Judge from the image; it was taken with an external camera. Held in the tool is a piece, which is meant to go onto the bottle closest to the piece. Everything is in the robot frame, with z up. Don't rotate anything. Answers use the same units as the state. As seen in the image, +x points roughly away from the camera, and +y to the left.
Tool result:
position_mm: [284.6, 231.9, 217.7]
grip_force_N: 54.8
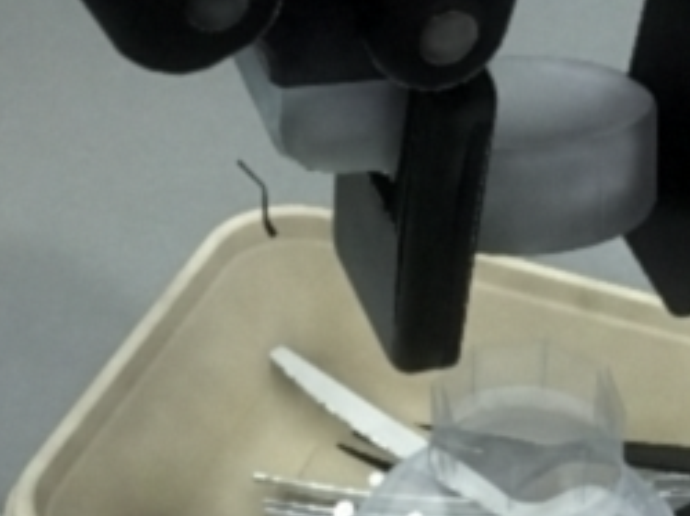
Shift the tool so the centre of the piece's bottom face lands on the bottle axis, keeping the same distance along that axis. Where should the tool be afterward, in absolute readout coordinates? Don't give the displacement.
[285.3, 229.4, 217.7]
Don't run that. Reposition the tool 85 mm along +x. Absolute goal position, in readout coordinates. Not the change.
[369.6, 231.9, 217.7]
